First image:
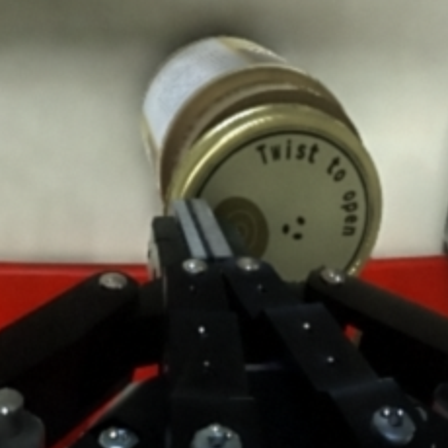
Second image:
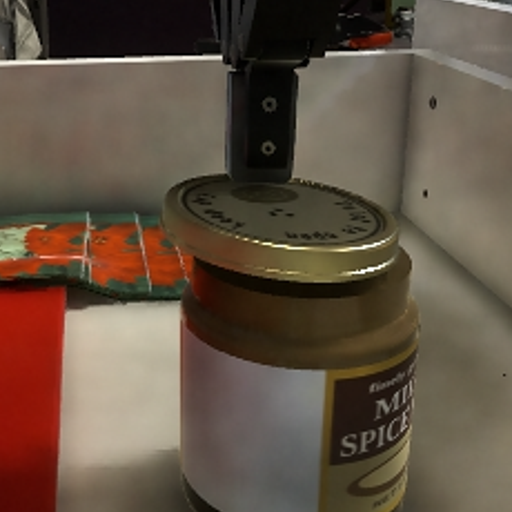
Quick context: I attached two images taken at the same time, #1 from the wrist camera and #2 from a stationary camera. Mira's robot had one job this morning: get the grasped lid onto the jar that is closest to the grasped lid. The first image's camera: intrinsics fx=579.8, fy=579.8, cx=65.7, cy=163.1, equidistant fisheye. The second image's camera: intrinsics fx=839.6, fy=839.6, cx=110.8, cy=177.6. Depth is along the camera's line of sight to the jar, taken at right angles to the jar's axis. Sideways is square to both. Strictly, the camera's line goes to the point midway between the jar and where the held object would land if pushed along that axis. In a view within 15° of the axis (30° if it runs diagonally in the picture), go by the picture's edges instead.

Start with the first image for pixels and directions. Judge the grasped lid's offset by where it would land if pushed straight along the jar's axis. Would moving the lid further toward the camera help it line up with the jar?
Yes

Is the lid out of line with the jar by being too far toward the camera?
No

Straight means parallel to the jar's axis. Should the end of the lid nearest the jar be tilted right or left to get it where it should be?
right

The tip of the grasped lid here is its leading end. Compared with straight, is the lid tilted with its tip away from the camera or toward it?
It's tilted with its tip away from the camera.

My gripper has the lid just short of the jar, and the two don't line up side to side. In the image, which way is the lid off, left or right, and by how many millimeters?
Left, 6.0 mm
